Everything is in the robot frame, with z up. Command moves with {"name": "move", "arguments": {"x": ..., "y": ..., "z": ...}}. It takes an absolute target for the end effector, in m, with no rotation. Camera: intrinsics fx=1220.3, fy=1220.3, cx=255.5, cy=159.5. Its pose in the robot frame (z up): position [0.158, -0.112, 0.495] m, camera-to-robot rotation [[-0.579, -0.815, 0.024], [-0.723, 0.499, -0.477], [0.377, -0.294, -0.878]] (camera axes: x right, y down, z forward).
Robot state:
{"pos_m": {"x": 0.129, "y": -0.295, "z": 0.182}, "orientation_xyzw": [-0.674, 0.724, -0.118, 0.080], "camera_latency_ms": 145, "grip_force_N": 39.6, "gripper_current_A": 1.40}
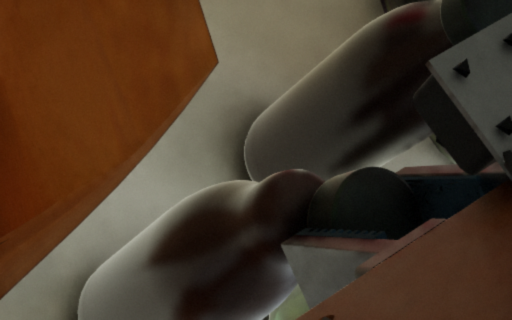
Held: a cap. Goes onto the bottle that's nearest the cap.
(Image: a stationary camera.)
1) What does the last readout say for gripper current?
1.40 A
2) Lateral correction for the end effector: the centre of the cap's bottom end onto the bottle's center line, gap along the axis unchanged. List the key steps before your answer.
Now at {"x": 0.129, "y": -0.295, "z": 0.182}
Move by {"x": 0.013, "y": 0.007, "z": 0.000}
x: 0.129 + 0.013 = 0.142
y: -0.295 + 0.007 = -0.288
z: 0.182 + 0.000 = 0.182
Final answer: {"name": "move", "arguments": {"x": 0.142, "y": -0.288, "z": 0.182}}
